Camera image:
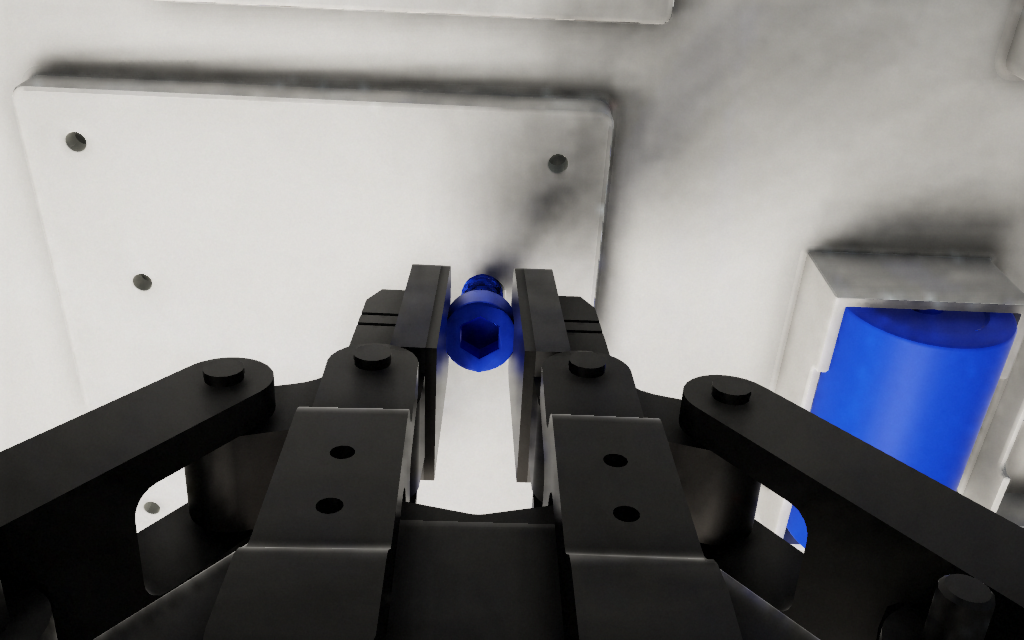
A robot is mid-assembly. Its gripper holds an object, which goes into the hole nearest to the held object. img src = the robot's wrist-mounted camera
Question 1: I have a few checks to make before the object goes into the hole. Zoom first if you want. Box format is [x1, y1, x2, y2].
[370, 220, 550, 400]
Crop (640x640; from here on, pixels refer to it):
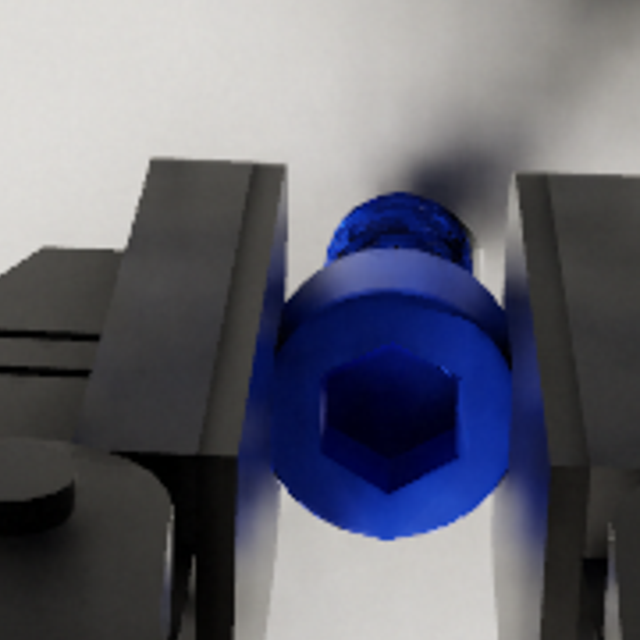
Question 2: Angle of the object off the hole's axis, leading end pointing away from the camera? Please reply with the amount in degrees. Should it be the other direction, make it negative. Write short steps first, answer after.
If it were straight, the object would be seen about 29° from end-on
It's seen about 16° from end-on
Its tail end leans 29 - 16 = 13° closer to the camera, so its leading end points farther from the camera
=> 13
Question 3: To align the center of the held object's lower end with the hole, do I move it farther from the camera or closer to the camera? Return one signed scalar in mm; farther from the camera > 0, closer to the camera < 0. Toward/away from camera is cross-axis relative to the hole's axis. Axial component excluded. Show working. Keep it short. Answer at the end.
Leading end at [399, 260], hole at [404, 268]
Gap along the axis ≈ 3.1 mm
Pushed straight in, it lands at [401, 234]
Its miss has a component of 33.9 px closer to the camera
Scale that way ≈ 15.23 px/mm
Offset = 33.9 / 15.23 = 2.2 mm
=> 2.2
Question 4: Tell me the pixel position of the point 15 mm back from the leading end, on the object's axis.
[394, 338]
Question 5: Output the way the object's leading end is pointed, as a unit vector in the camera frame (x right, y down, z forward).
[-0.01, -0.30, 0.95]
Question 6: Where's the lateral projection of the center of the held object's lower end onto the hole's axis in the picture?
[403, 294]
